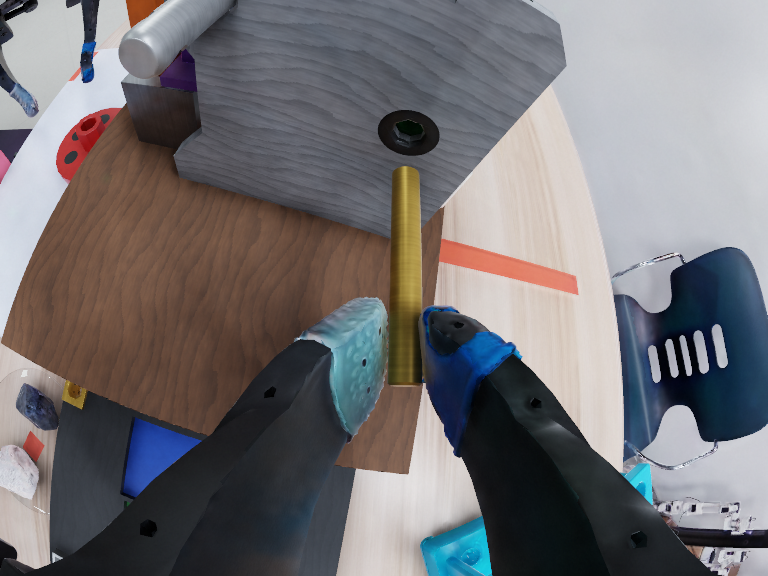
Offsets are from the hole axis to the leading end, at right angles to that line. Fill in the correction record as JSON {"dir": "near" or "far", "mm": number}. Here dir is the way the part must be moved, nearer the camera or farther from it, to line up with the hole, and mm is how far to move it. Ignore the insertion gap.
{"dir": "near", "mm": 8}
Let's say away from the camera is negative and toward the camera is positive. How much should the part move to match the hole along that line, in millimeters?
+8 mm
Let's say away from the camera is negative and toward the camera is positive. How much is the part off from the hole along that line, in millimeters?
-8 mm
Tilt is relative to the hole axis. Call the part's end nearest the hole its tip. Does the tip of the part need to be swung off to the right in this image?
Yes.
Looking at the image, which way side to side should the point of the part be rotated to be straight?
Right
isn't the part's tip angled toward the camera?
yes
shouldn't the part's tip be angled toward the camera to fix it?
no
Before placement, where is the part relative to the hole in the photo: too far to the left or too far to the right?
It's too far to the right.
